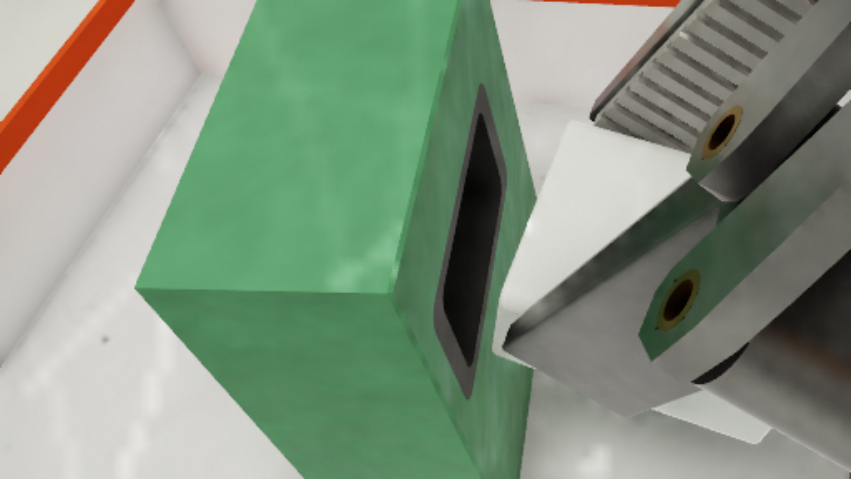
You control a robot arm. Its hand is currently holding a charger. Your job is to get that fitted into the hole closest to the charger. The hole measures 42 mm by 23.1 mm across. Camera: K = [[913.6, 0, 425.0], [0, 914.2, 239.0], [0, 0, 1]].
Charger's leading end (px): (529, 234)
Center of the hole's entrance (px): (475, 237)
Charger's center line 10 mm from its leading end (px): (583, 251)
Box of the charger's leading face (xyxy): [488, 111, 570, 359]
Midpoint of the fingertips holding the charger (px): (614, 241)
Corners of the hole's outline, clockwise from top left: (480, 105), (502, 186), (471, 374), (440, 303)
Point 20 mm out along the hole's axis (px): (589, 237)
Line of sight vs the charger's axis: 85°
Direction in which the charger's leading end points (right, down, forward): [-0.93, -0.30, 0.19]
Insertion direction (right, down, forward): [-0.95, 0.00, 0.30]
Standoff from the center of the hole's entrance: 9 mm
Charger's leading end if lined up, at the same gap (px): (524, 237)
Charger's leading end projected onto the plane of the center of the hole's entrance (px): (482, 234)
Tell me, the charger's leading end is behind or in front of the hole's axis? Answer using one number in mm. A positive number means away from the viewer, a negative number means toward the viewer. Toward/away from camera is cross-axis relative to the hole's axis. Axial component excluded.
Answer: 5
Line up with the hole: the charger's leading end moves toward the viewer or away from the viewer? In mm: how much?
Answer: 5 mm toward
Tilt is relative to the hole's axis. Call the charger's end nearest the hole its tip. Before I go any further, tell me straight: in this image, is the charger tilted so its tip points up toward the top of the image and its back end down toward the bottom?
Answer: Yes
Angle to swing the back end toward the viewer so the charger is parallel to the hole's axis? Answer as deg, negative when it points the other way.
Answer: 6
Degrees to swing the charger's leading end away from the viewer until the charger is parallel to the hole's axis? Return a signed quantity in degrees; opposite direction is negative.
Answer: 6
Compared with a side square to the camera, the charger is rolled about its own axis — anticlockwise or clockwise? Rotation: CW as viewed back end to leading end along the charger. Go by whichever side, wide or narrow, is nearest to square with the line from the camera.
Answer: Clockwise
